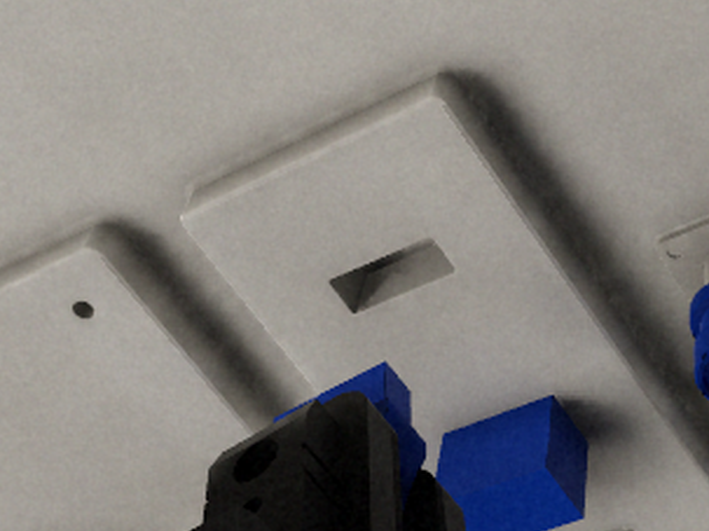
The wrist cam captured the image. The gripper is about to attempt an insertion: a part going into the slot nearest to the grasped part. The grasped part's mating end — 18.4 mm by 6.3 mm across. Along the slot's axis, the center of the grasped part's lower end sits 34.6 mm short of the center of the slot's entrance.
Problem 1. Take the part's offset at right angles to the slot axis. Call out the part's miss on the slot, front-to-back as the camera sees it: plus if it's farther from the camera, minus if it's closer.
-4 mm
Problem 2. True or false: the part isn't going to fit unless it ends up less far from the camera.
False
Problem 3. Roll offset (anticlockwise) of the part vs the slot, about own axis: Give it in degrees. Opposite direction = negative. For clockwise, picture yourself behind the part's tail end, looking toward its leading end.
0
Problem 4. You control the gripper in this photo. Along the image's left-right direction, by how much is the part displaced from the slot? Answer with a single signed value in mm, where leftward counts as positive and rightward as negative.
+2 mm
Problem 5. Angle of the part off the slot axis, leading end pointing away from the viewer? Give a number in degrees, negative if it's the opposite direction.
+5
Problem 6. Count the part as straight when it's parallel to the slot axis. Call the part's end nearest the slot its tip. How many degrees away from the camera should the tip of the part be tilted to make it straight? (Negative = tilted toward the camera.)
-5°
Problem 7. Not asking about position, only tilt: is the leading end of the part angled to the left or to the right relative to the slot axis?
left
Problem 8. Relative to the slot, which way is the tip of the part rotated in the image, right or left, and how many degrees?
Left, 8 degrees
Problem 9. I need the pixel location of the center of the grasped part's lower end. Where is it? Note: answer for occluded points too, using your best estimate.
(341, 405)
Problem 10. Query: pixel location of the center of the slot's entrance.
(391, 276)
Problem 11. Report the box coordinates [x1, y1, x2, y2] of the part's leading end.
[272, 360, 411, 448]
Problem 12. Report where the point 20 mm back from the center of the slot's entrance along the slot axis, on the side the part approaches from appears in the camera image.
(370, 362)
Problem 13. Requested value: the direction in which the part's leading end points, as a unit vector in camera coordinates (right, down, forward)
[0.03, -0.46, 0.89]
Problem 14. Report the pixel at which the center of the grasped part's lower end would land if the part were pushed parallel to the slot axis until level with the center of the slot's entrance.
(382, 251)
